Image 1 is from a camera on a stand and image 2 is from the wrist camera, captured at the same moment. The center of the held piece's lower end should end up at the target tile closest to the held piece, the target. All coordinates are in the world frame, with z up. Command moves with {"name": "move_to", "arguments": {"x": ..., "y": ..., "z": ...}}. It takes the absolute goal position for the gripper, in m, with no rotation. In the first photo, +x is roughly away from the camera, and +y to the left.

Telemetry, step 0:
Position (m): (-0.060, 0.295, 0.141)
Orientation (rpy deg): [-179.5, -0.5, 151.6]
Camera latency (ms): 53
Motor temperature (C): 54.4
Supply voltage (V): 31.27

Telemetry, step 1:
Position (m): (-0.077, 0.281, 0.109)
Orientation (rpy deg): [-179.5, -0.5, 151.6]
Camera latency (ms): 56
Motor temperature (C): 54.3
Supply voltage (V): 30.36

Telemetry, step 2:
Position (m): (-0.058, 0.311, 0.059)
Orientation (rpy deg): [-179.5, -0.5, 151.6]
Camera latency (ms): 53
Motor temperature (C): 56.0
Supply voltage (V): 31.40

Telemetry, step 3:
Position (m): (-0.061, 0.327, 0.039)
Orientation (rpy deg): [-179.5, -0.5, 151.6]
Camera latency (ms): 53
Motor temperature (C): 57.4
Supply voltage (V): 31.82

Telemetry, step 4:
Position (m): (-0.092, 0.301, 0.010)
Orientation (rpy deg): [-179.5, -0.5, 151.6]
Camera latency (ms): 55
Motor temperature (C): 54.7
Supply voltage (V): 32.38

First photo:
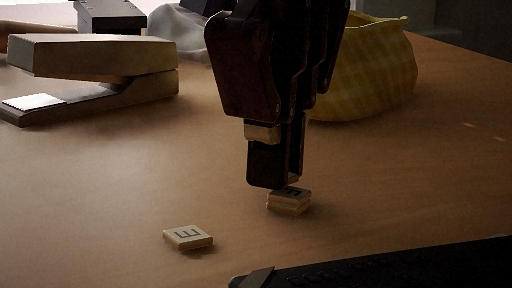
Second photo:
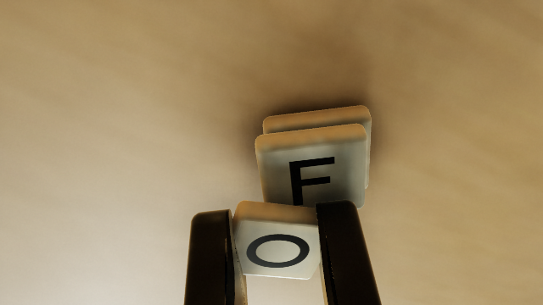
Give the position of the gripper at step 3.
(-0.061, 0.327, 0.039)

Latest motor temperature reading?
54.7 C
